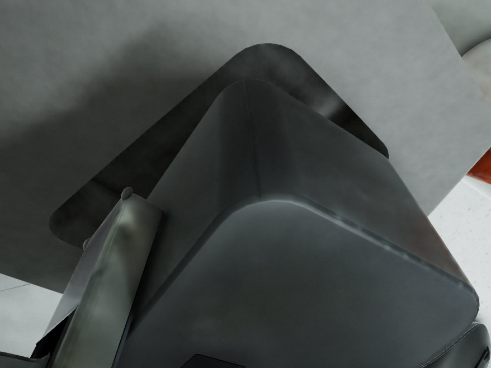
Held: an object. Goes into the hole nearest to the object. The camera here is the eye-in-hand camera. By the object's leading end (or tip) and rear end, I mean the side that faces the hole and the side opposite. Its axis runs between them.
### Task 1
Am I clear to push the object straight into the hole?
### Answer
Not yet. Swing the object's rear end 12.2 deg to the far side, pivoting on its leading end. Turn it 12.4 deg clockwise, as seen from its rear end. Move the object 4 mm left and 6 mm to the near side. Then guide it straight in.

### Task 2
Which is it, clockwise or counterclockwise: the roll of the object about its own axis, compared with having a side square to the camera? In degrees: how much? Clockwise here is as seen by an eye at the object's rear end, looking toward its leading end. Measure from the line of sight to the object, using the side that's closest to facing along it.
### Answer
36.0 deg clockwise

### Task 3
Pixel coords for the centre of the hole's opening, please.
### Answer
(217, 195)

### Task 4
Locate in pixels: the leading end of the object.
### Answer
(235, 235)

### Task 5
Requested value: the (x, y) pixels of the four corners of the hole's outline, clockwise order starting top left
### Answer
(32, 229), (270, 23), (401, 162), (187, 292)

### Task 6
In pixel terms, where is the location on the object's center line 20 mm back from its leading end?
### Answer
(239, 299)

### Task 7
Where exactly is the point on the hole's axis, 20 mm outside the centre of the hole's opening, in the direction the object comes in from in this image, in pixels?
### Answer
(220, 263)

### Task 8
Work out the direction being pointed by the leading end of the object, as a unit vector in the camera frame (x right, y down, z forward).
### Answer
[-0.11, -0.51, 0.85]

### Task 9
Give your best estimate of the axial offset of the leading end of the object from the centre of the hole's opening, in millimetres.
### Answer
8

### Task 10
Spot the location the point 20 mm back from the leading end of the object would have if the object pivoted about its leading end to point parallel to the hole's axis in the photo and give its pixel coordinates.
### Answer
(241, 311)

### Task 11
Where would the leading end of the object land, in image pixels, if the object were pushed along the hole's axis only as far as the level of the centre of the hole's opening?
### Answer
(233, 209)
